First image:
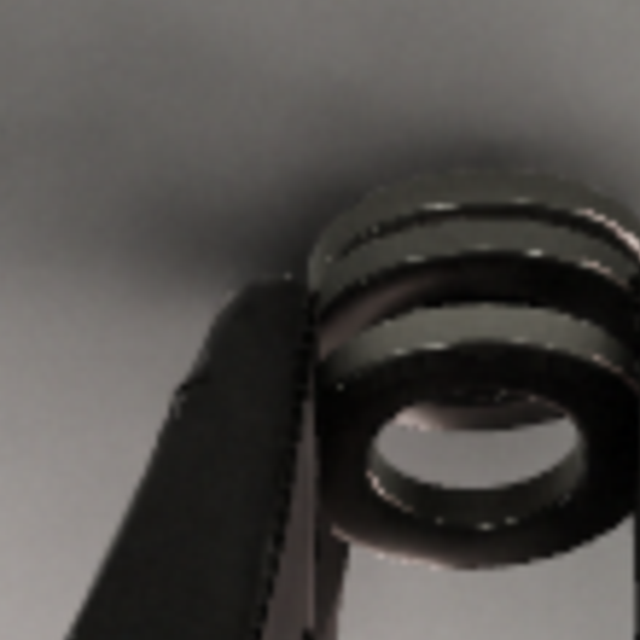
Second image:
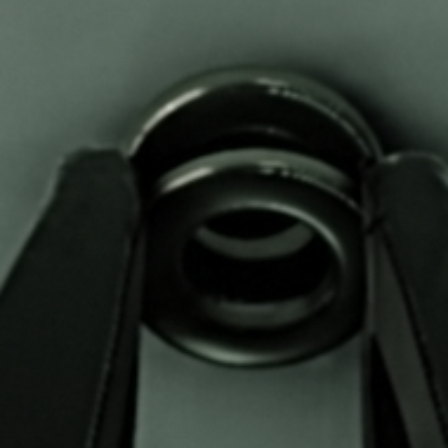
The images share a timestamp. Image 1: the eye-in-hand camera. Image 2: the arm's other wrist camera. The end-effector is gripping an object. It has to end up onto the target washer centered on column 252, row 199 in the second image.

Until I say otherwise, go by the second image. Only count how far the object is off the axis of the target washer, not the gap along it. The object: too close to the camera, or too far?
Too far

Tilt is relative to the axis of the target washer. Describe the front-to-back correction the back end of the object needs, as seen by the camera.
Leaning toward the camera
